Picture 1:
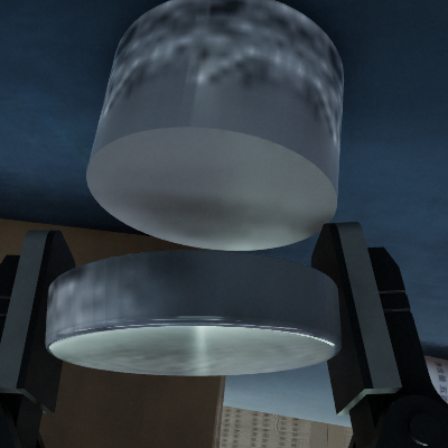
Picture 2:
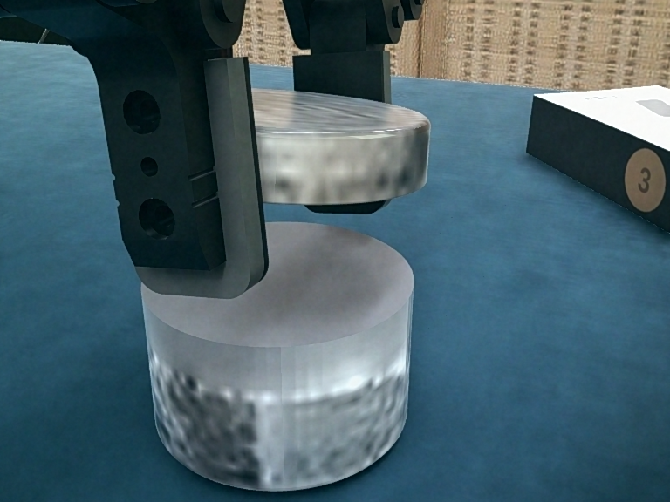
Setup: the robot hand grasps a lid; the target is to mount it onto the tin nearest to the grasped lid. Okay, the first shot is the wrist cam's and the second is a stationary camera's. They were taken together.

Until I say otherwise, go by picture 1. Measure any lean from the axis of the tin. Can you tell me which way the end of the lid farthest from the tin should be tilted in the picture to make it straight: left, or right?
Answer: Left

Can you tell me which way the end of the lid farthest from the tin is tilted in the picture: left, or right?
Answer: Right

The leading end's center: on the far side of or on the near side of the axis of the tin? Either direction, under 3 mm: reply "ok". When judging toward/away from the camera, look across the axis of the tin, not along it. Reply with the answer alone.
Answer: ok
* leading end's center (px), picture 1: (190, 300)
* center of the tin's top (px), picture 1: (207, 202)
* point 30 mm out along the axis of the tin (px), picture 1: (188, 324)
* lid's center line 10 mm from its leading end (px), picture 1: (190, 346)
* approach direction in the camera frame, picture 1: [0.17, -0.92, 0.35]
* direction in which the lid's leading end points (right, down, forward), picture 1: [0.01, -0.94, 0.35]
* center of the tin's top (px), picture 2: (278, 274)
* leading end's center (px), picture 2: (274, 166)
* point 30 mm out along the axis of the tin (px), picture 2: (275, 140)
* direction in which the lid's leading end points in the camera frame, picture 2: [-0.08, 0.95, 0.30]
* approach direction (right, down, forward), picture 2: [-0.01, 0.90, 0.43]
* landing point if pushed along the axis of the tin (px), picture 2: (277, 275)
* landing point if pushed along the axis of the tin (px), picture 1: (205, 201)

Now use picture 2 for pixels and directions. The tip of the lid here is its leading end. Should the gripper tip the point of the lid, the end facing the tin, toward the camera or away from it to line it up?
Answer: Away from it

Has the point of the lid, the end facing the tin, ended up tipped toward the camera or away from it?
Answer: Toward the camera
